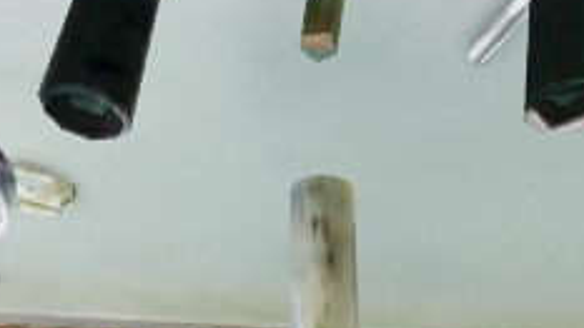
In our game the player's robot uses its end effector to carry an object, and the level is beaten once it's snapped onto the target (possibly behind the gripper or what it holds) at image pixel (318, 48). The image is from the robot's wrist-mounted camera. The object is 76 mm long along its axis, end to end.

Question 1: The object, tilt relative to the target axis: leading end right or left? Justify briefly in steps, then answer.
Leading end at (322, 192)
20 mm back along its center line: (323, 286)
If it were straight, that would be at (313, 286)
The difference has a component of 9.9 px right
At about 5.43 px/mm, that's 9.9 / 5.43 = 1.8 mm
Its rear end leans asin(1.8 / 20) = 5° that way, so its leading end points left
Final answer: left
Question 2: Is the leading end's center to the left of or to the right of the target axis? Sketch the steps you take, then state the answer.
Leading end at (322, 192), target at (318, 48)
Gap along the axis ≈ 35.0 mm
Pushed straight on, it lands at (335, 50)
Its miss has a component of 16.5 px right
Scale that way ≈ 4.7 px/mm
Offset = 16.5 / 4.7 = 3.5 mm
Final answer: right
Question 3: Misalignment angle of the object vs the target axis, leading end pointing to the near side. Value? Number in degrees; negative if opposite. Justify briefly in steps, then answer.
Leading end at (322, 192)
20 mm back along its center line: (323, 286)
If it were straight, that would be at (313, 286)
The difference has a component of 0.5 px to the near side
At about 2.15 px/mm, that's 0.5 / 2.15 = 0.2 mm
Its rear end leans asin(0.2 / 20) = 1° that way, so its leading end points to the far side
Final answer: -1
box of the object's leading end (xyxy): [290, 174, 354, 208]
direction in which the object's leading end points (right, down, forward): [-0.02, -0.94, 0.35]
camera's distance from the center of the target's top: 15.2 cm
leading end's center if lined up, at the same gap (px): (304, 190)
